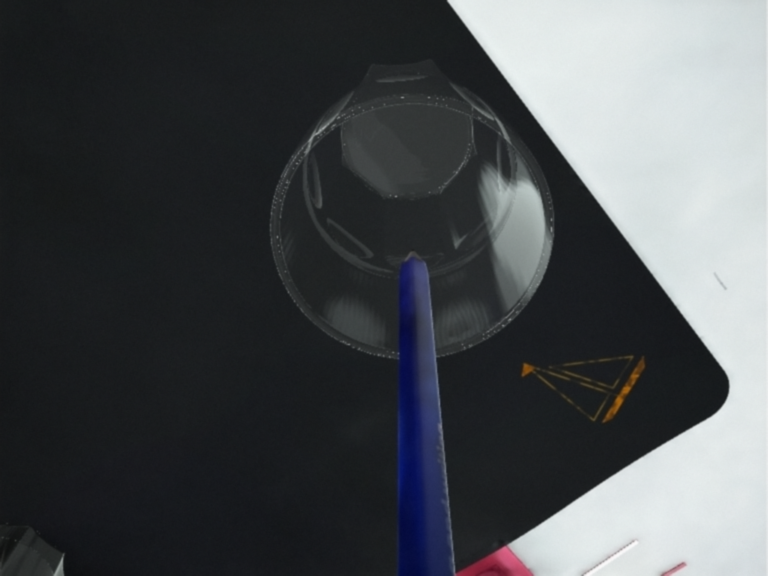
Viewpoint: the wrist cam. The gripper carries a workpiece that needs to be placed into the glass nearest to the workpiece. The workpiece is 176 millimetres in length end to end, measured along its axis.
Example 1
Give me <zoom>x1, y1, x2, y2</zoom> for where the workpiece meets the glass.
<zoom>90, 0, 550, 460</zoom>
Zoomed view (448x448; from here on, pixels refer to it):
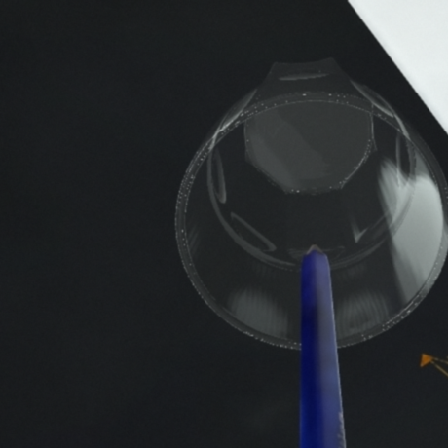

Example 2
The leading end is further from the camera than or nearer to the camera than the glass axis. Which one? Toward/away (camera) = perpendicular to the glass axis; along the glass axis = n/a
further

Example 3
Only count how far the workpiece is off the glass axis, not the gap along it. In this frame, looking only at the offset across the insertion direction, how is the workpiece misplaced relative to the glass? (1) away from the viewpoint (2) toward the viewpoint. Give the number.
1

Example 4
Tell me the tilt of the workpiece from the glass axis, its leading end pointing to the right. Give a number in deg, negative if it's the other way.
0

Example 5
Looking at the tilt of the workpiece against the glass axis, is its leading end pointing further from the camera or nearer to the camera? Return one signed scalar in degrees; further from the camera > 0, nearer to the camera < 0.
3

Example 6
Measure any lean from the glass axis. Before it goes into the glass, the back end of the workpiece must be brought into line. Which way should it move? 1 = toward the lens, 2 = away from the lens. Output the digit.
2

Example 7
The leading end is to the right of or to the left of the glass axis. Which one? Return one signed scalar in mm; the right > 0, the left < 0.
0.1
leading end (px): [314, 243]
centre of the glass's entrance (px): [313, 231]
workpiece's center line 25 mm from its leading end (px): [315, 276]
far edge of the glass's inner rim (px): [319, 344]
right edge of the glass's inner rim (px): [444, 224]
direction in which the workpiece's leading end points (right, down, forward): [0.02, -0.37, 0.93]
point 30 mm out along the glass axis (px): [315, 276]
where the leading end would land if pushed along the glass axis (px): [314, 240]
